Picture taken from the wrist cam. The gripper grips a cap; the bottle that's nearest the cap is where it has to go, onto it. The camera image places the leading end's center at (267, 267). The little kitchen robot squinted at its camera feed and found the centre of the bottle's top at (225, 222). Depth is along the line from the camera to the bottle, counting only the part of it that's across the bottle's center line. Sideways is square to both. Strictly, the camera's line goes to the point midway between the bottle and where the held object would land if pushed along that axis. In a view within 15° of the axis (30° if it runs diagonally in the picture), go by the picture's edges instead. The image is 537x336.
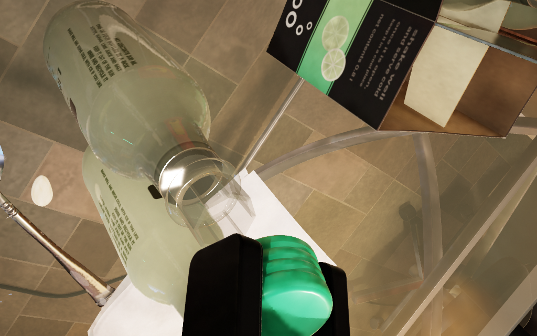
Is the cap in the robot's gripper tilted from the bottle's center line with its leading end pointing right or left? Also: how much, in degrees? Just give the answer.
Right, 16°
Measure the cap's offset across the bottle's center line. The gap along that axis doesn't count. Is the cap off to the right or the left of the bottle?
It's off to the right.
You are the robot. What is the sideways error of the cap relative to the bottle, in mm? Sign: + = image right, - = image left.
+1.7 mm
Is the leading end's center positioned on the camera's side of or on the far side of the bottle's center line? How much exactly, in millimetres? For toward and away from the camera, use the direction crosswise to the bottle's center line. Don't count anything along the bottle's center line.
Camera's side, 0.3 mm
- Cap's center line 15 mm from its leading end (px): (282, 314)
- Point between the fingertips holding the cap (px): (266, 263)
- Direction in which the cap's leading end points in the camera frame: [-0.23, -0.62, 0.75]
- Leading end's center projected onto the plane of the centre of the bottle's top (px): (229, 218)
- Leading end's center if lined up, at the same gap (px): (263, 272)
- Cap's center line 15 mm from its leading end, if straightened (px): (298, 306)
